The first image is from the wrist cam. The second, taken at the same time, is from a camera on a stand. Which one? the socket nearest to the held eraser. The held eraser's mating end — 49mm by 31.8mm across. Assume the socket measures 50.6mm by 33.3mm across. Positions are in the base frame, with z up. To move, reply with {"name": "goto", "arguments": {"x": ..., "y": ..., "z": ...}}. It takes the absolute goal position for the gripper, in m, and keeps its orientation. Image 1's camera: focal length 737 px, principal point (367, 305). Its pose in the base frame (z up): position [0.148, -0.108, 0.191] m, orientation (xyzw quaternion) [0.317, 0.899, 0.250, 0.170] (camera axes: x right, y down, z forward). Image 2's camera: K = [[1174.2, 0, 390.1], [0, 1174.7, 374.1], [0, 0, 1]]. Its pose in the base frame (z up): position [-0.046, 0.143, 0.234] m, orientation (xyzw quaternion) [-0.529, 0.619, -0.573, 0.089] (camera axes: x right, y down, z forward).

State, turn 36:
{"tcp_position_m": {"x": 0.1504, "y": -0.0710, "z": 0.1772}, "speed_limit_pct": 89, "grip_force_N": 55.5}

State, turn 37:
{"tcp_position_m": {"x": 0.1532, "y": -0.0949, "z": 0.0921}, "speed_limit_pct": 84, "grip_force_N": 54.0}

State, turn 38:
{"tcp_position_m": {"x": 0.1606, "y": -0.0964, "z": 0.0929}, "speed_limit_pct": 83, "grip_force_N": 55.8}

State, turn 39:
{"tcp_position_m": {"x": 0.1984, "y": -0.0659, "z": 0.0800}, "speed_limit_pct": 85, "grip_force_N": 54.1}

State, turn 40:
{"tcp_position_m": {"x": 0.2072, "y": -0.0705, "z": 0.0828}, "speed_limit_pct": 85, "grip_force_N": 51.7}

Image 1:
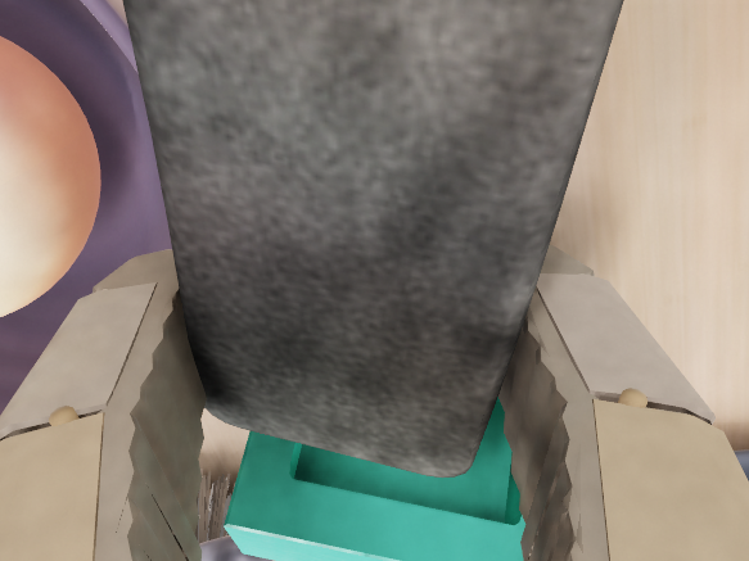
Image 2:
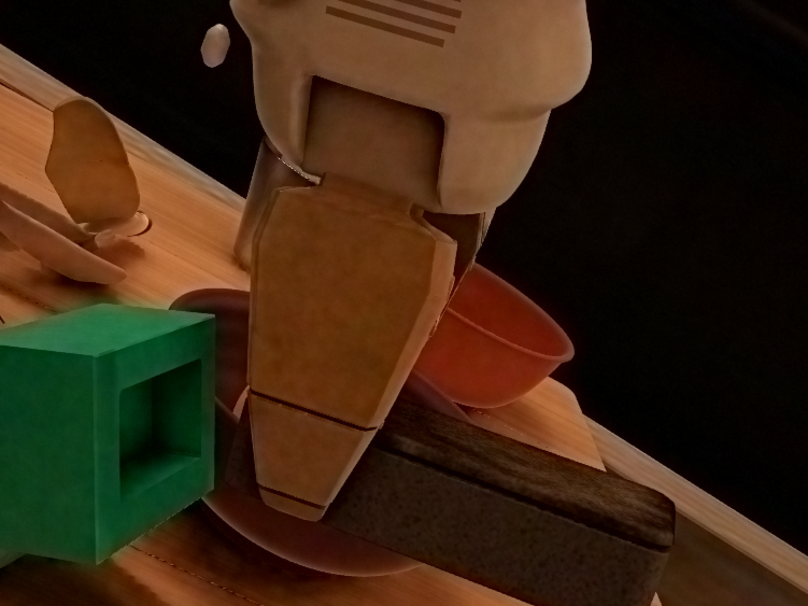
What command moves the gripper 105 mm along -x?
{"name": "goto", "arguments": {"x": 0.1022, "y": -0.0705, "z": 0.0828}}
